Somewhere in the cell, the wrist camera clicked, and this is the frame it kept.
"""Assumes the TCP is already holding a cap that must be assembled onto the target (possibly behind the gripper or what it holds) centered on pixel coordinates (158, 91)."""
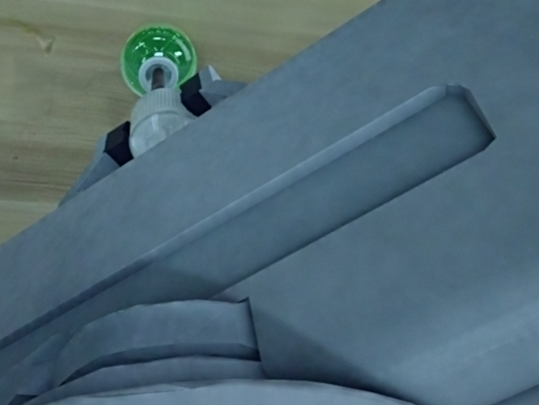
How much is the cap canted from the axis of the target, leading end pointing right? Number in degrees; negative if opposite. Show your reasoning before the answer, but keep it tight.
Leading end at (166, 118)
10 mm back along its center line: (166, 132)
If it were straight, that would be at (166, 128)
The difference has a component of 0.1 px right
At about 2.61 px/mm, that's 0.1 / 2.61 = 0.0 mm
Its tail end leans asin(0.0 / 10) = 0° that way
=> 0
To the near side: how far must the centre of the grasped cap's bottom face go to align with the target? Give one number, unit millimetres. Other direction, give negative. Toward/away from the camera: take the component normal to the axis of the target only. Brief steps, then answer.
Leading end at (166, 118), target at (158, 91)
Gap along the axis ≈ 27.5 mm
Pushed straight on, it lands at (165, 96)
Its miss has a component of 5.8 px to the far side
Scale that way ≈ 2.01 px/mm
Offset = 5.8 / 2.01 = 2.9 mm
=> 2.9
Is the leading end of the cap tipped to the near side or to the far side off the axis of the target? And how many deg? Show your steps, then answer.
If it were straight, the cap would be seen about 22° from end-on
It's seen about 31° from end-on
Its tail end leans 31 - 22 = 9° to the far side, so its leading end points to the near side
=> near side, 9°
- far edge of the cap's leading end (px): (166, 148)
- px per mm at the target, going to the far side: 2.0
